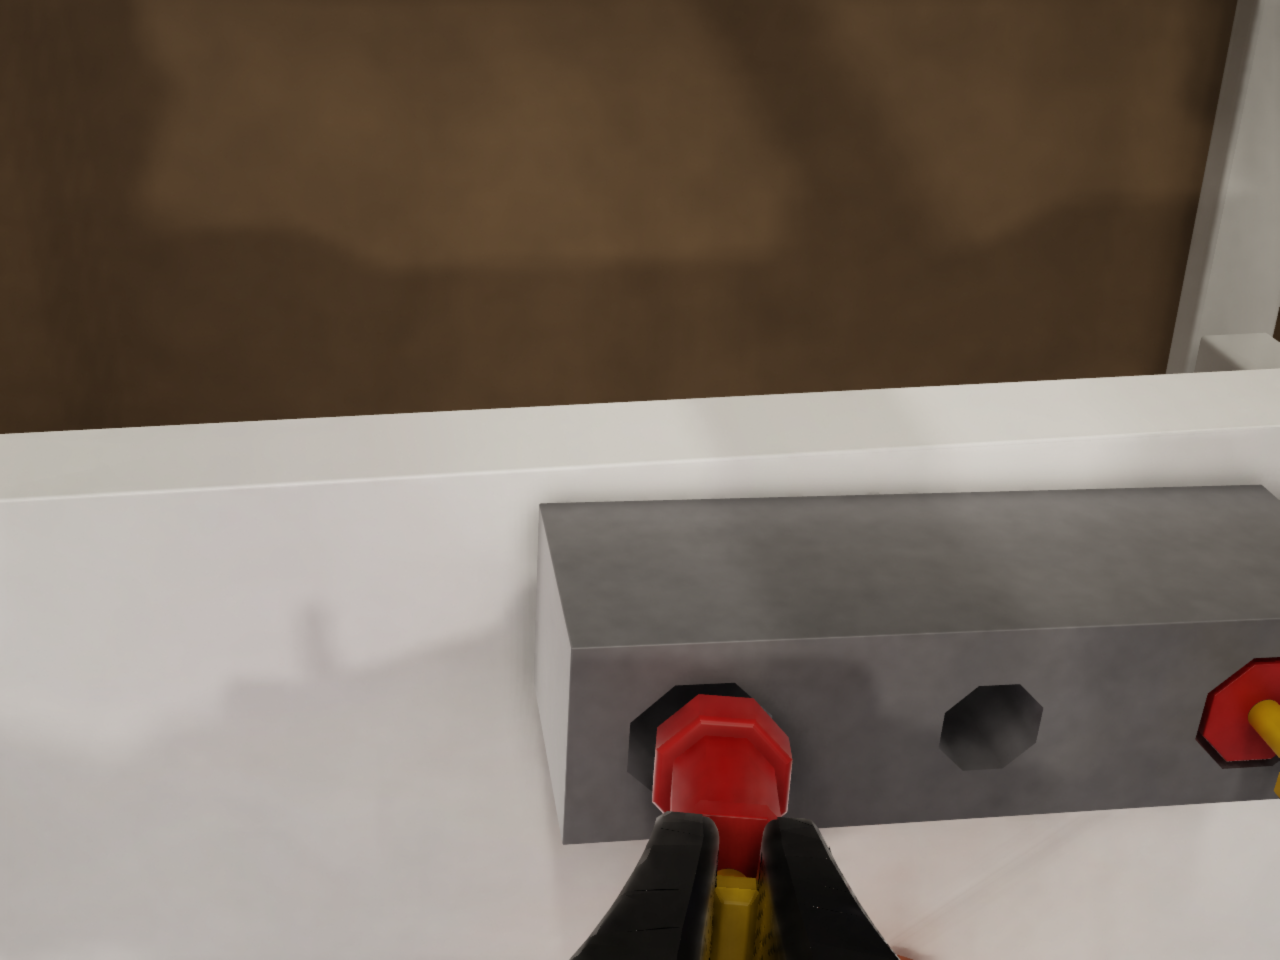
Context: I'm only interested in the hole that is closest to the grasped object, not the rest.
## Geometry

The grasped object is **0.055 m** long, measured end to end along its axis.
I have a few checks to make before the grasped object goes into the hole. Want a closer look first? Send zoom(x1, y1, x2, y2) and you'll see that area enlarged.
zoom(510, 400, 1070, 960)
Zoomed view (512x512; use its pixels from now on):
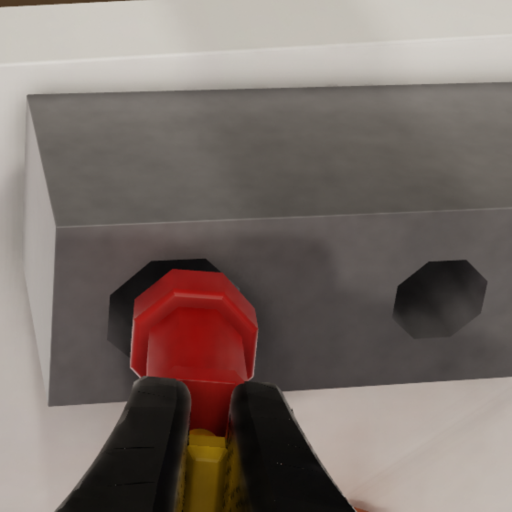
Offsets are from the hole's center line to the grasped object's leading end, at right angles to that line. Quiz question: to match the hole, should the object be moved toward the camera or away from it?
Away from it
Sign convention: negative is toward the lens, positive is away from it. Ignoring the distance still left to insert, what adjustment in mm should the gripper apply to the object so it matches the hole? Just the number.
1.7
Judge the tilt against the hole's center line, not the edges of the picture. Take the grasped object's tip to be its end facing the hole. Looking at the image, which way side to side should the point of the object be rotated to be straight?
Left
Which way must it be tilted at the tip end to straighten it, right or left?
left
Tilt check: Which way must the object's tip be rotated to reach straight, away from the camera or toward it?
The tip must be rotated 17° toward the camera.
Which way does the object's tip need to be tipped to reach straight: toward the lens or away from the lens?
Toward the lens, by 17°.
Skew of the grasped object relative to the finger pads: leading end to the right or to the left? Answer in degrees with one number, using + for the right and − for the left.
-1
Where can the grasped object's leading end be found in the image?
[192, 324]
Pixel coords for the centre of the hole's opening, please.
[173, 314]
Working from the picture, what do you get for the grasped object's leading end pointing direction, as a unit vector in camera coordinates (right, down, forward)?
[0.03, -0.22, 0.97]
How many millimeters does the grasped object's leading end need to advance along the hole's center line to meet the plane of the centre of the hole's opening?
6.0 mm
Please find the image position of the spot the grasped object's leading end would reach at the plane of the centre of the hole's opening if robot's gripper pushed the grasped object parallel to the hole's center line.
[184, 301]
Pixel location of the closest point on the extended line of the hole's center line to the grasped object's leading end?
[180, 337]
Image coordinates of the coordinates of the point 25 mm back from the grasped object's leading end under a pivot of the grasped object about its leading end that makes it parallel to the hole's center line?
[228, 431]
